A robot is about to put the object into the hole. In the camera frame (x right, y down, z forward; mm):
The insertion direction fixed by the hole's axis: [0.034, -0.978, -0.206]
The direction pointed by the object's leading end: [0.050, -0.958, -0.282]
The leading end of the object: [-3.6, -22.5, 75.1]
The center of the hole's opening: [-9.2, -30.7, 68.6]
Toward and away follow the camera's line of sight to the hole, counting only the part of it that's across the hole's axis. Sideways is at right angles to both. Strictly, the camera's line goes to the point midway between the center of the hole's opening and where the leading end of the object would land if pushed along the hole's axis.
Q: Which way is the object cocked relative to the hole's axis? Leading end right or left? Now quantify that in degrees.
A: Right, 1 degree
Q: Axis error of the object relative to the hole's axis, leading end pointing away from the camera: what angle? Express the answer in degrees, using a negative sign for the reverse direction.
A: -5
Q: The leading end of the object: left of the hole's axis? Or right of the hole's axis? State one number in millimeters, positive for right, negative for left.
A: 6.4
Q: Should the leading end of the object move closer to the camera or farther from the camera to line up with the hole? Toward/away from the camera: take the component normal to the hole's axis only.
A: Closer
